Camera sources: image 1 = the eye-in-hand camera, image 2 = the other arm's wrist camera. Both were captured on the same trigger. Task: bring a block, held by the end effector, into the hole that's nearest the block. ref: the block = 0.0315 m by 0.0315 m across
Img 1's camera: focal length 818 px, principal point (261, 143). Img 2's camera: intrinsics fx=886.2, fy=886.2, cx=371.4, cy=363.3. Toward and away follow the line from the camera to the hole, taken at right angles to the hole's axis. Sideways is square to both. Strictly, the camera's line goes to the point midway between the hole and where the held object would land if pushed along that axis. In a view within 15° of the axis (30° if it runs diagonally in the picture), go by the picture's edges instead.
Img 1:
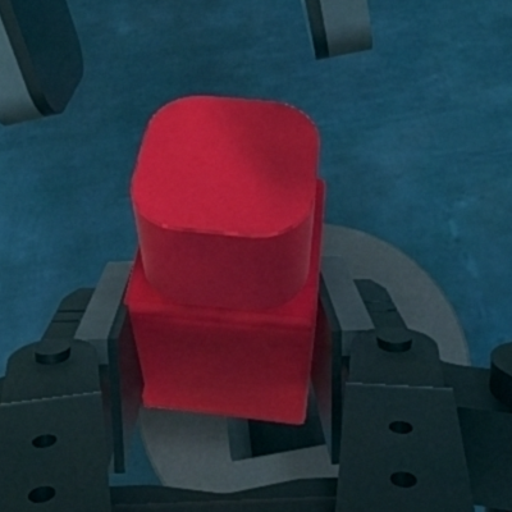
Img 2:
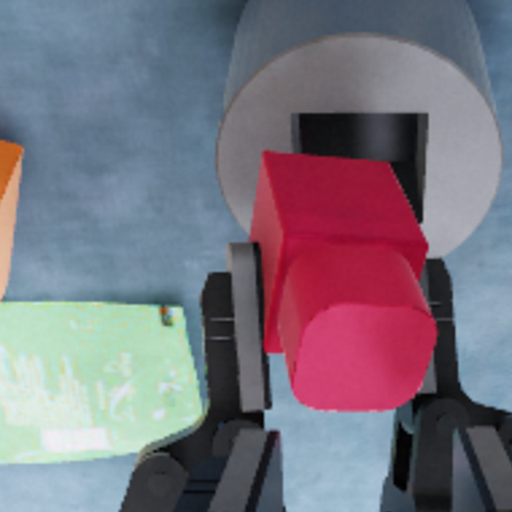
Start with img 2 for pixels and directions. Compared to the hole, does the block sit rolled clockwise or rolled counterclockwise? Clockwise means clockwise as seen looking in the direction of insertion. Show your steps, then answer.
Across its leading end, its midline runs from (253, 207) to (377, 218)
Matched to the hole, that would run from (253, 220) to (378, 206)
So it's rolled about 13° clockwise
Answer: clockwise
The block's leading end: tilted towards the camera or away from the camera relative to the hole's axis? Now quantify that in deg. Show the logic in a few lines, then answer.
Leading end at (316, 213)
50 mm back along its center line: (356, 337)
If it were straight, that would be at (311, 357)
The difference has a component of 17.0 px towards the camera
At about 3.42 px/mm, that's 17.0 / 3.42 = 5.0 mm
Its tail end leans asin(5.0 / 50) = 6° that way, so its leading end points away from the camera
Answer: away, 6°
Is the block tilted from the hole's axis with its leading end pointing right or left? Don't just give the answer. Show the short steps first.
Leading end at (316, 213)
50 mm back along its center line: (356, 337)
If it were straight, that would be at (311, 357)
The difference has a component of 45.1 px right
At about 4.84 px/mm, that's 45.1 / 4.84 = 9.3 mm
Its tail end leans asin(9.3 / 50) = 11° that way, so its leading end points left
Answer: left
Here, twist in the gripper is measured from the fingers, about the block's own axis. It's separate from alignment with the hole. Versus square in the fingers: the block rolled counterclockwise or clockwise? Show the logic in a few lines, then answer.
Across its leading end, its midline runs from (253, 207) to (377, 218)
Square in the fingers, that would run from (252, 216) to (378, 210)
So it's rolled about 9° clockwise
Answer: clockwise
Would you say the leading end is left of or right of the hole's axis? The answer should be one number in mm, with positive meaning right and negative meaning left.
-11.0
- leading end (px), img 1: (233, 344)
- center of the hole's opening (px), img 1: (298, 368)
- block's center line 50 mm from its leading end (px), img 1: (228, 191)
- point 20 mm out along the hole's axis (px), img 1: (285, 334)
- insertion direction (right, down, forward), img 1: [0.17, 0.57, 0.80]
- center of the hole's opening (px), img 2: (359, 171)
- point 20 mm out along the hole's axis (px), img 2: (360, 217)
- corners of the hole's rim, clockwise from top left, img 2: (289, 113), (429, 112), (422, 224), (297, 225)
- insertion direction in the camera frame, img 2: [-0.02, -0.72, 0.69]
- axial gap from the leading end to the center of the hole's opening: 18.7 mm
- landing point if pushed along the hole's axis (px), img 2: (318, 170)
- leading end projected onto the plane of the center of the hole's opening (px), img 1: (250, 375)
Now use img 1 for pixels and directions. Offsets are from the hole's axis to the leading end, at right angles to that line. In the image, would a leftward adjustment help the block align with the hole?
No
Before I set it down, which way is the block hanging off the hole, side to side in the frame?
Left
